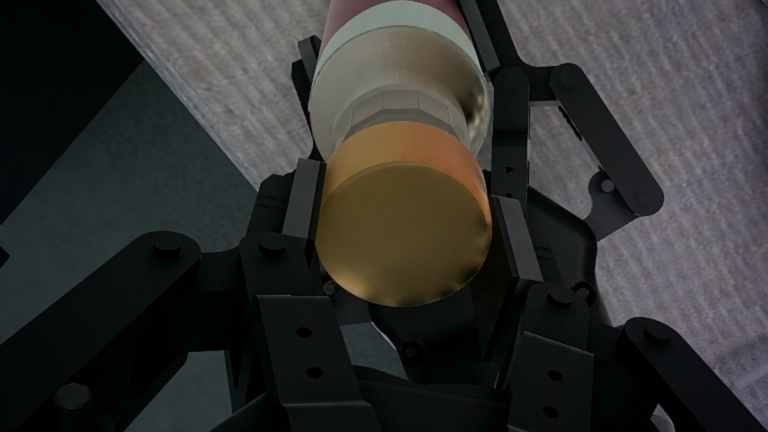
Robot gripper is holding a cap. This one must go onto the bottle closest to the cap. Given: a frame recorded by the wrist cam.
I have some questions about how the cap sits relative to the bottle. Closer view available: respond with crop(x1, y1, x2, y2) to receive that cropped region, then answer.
crop(220, 50, 490, 320)
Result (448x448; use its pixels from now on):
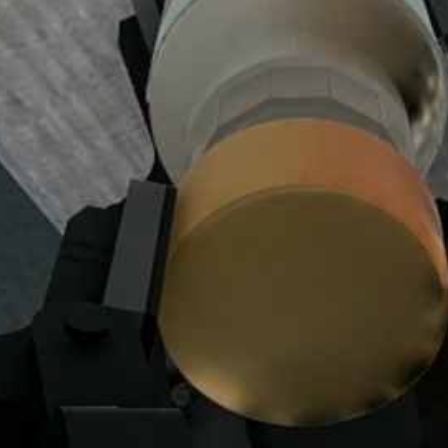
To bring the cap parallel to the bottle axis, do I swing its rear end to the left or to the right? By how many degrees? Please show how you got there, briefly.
Leading end at x=301, y=243
10 mm back along its center line: x=302, y=279
If it were straight, that would be at x=302, y=275
The difference has a component of 0.4 px to the right
At about 7.16 px/mm, that's 0.4 / 7.16 = 0.1 mm
Its rear end leans asin(0.1 / 10) = 1° that way, so its leading end points to the left
Answer: Left, 1 degree
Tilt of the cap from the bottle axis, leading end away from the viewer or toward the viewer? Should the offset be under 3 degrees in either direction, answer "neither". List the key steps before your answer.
If it were straight, the cap would be seen about 26° from end-on
It's seen about 30° from end-on
Its rear end leans 30 - 26 = 4° away from the viewer, so its leading end points toward the viewer
Answer: Toward
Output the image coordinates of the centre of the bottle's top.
x=301, y=202
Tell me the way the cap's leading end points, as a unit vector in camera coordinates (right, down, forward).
[0.00, -0.53, 0.85]
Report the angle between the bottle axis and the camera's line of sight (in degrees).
25 degrees
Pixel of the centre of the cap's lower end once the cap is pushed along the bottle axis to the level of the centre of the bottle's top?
x=300, y=206
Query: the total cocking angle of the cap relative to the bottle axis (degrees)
4 degrees
